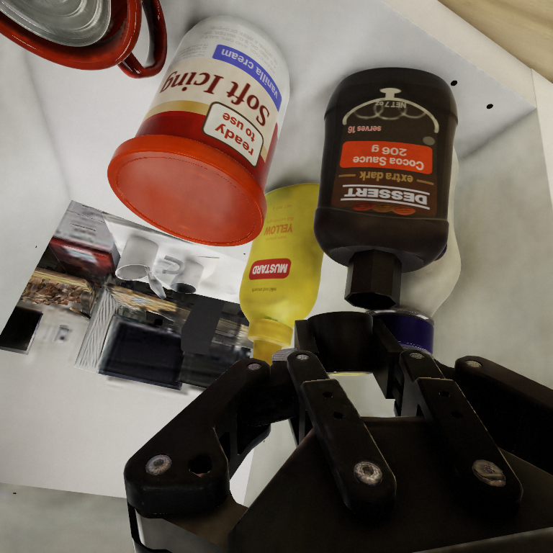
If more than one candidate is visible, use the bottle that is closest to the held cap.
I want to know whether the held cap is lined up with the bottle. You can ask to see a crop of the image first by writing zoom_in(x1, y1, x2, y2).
zoom_in(280, 240, 460, 420)
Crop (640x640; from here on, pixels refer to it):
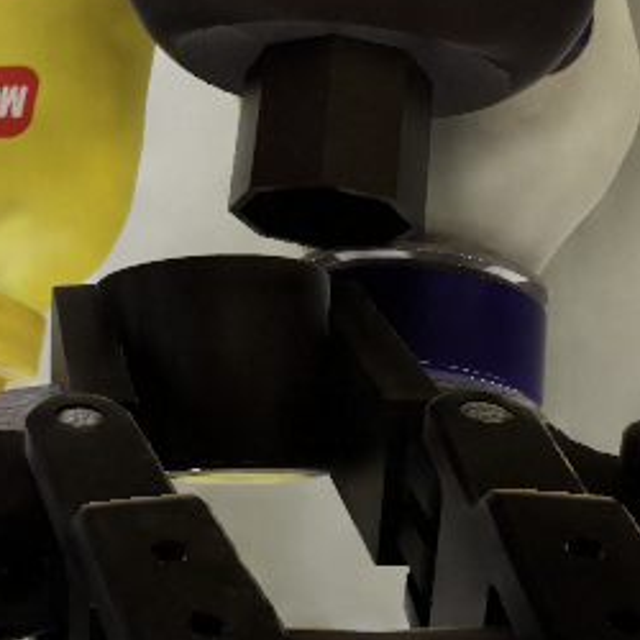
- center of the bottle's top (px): (323, 219)
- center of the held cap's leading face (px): (209, 282)
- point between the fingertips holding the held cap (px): (200, 348)
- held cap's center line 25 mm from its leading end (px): (224, 467)
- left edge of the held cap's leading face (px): (95, 288)
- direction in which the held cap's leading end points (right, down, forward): [-0.01, -0.94, 0.35]
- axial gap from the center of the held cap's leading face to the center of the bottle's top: 11.0 mm
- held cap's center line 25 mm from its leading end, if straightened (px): (185, 463)
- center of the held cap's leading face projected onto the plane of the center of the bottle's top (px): (219, 208)
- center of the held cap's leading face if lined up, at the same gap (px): (316, 294)
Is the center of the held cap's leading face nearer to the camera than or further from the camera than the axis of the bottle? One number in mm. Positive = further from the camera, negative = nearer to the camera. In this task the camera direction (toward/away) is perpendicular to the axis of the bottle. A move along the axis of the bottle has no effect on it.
+1.0
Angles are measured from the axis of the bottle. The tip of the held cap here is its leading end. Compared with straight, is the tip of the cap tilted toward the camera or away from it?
The tip is tilted 4° toward the camera.
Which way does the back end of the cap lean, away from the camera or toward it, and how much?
Away from the camera, 4 degrees.
